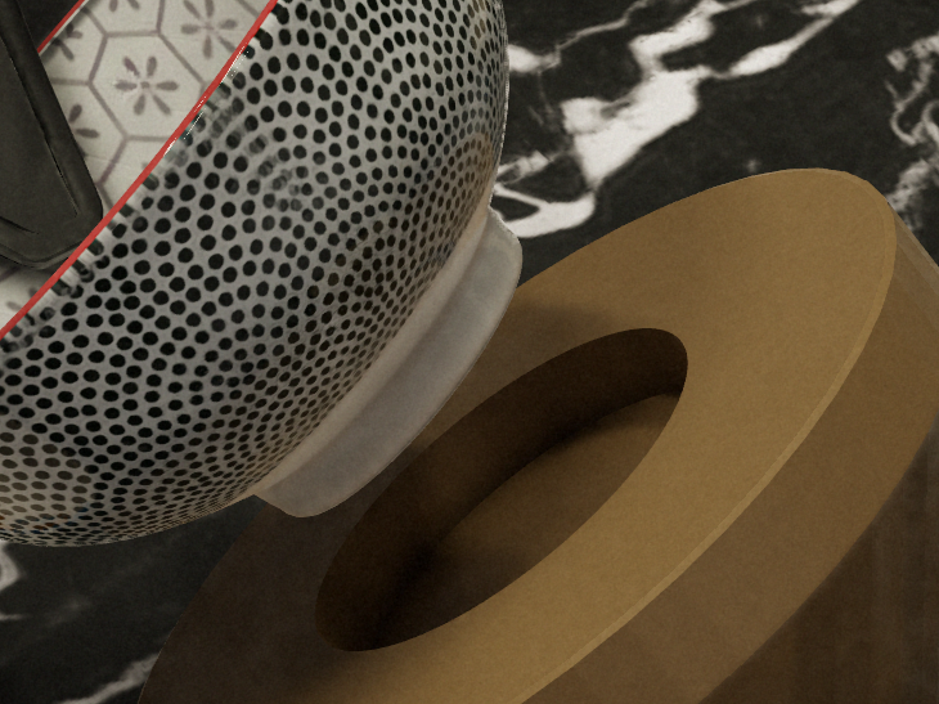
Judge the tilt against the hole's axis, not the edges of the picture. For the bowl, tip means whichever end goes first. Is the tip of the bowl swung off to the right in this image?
Yes.
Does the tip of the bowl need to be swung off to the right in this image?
No.
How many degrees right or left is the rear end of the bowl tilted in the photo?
11° left.
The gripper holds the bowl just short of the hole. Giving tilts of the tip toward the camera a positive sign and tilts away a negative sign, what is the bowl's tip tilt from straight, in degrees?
+3°
